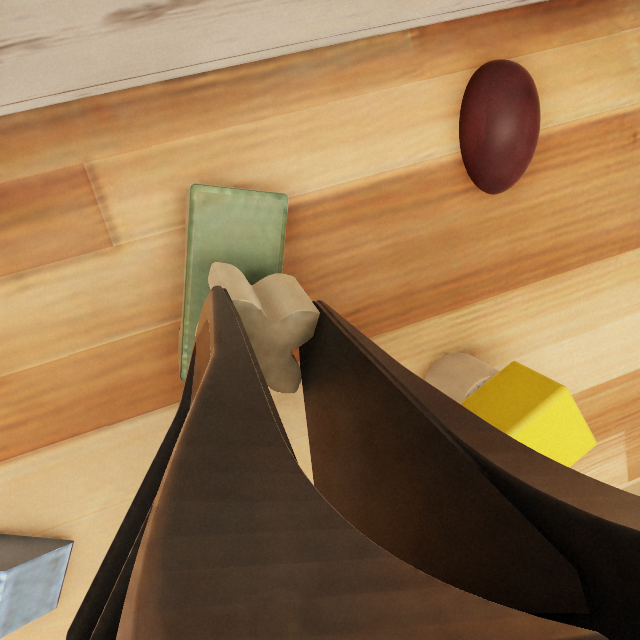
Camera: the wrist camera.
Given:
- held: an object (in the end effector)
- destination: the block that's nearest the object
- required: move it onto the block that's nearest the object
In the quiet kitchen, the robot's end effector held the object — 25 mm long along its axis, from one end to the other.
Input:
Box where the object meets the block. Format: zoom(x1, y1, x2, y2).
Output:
zoom(0, 40, 370, 410)
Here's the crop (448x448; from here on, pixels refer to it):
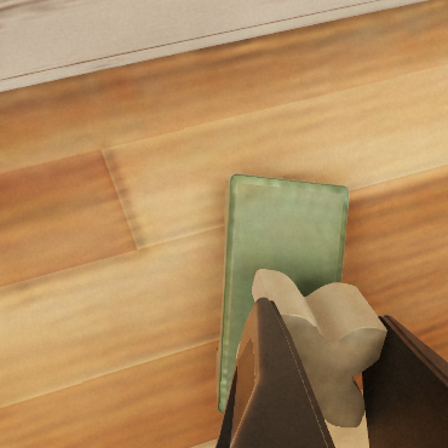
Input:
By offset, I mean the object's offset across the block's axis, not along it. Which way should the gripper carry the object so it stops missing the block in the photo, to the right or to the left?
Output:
It should carry it to the left.
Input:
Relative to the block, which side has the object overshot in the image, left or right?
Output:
Right
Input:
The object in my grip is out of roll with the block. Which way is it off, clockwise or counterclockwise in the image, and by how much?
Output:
Clockwise, by 7°.
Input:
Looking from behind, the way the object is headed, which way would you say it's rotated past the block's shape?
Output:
Clockwise.
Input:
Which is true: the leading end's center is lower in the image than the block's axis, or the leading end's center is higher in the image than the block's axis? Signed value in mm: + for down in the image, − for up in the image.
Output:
2.1
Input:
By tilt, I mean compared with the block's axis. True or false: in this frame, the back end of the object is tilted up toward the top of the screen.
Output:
False
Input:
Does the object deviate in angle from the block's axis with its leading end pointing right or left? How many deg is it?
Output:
left, 2°
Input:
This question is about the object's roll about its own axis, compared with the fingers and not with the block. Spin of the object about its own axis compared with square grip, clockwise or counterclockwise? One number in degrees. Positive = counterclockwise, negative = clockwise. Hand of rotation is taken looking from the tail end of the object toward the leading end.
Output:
-1
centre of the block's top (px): (283, 302)
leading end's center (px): (296, 323)
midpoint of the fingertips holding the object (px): (315, 317)
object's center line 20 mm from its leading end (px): (314, 363)
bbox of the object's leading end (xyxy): [234, 266, 358, 374]
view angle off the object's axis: 27°
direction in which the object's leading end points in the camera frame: [-0.31, -0.43, 0.85]
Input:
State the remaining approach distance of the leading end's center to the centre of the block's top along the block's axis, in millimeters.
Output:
Unclear from nearly end-on: probably 9 to 27 mm. A side view would help.
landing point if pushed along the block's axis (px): (287, 310)
